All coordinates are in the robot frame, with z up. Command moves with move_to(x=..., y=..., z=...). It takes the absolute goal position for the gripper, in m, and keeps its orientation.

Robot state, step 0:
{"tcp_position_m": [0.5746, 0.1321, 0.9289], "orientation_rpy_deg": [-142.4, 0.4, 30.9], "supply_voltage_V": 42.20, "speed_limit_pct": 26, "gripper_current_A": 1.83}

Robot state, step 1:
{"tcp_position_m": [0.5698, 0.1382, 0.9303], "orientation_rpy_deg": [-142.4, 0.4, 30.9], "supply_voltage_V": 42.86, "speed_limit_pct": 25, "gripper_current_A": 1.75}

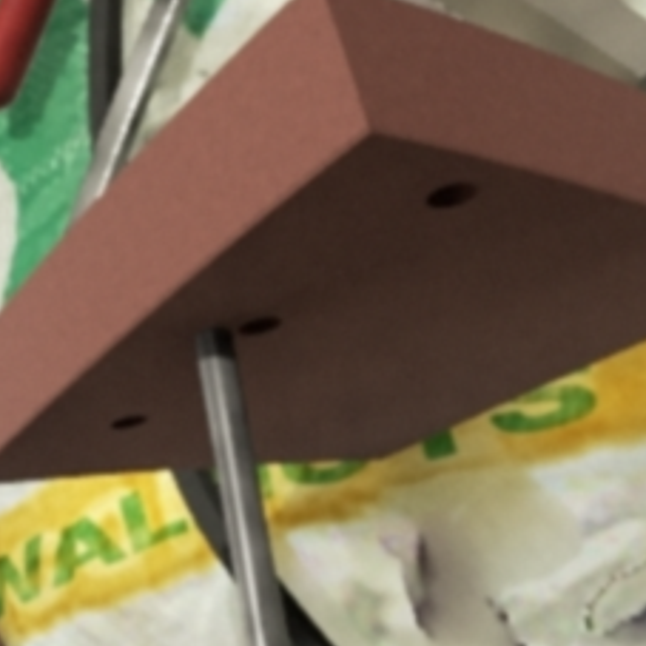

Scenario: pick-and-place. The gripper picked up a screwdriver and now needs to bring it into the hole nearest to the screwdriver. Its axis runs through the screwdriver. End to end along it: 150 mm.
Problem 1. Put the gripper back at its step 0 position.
move_to(x=0.5746, y=0.1321, z=0.9289)
